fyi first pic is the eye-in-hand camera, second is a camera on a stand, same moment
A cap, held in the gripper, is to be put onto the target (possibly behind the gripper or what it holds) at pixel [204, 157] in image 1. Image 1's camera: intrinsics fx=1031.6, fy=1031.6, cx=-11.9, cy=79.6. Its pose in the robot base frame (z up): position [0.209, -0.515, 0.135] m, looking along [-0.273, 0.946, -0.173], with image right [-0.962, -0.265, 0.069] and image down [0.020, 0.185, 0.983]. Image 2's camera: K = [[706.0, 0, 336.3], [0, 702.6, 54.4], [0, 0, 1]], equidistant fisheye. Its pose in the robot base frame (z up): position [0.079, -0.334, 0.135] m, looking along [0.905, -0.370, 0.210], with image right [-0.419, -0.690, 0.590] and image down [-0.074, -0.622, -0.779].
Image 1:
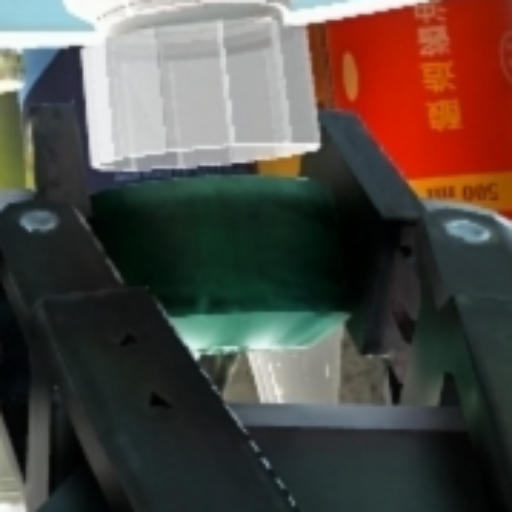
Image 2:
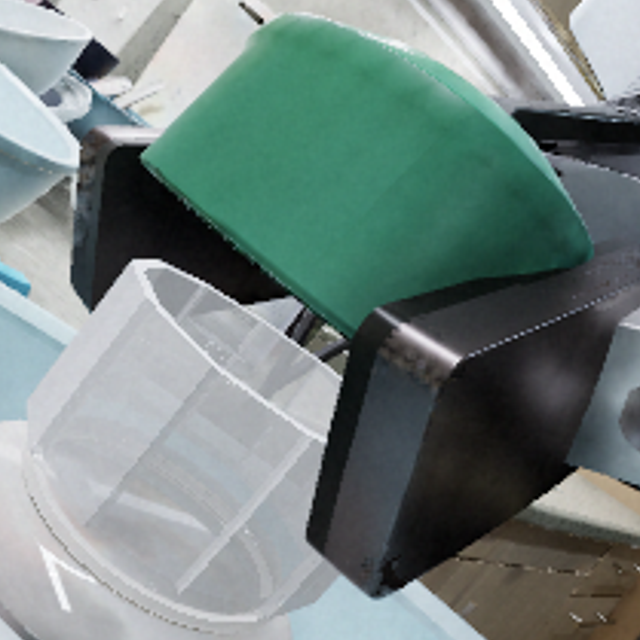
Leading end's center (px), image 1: (195, 197)
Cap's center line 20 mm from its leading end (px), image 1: (210, 331)
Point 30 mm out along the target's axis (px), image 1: (225, 360)
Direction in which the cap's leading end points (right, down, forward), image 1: [-0.05, -0.95, 0.31]
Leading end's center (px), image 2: (294, 302)
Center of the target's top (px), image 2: (281, 364)
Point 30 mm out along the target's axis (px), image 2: (462, 117)
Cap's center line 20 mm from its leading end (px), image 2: (426, 148)
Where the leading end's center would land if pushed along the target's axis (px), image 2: (257, 349)
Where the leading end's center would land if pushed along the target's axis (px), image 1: (191, 159)
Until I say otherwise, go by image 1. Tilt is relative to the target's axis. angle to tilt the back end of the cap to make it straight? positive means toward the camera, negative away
-8.0°
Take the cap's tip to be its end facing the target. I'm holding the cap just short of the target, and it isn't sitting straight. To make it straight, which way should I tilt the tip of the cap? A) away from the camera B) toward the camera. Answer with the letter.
B
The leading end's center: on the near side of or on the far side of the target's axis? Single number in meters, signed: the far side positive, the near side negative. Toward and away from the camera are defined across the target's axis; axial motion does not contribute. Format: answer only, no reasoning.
0.0020
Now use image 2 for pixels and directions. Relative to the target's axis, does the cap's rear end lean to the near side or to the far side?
Far side
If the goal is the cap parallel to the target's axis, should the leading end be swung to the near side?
No
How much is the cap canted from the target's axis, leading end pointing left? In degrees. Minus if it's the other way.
4.3
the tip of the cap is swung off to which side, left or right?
left
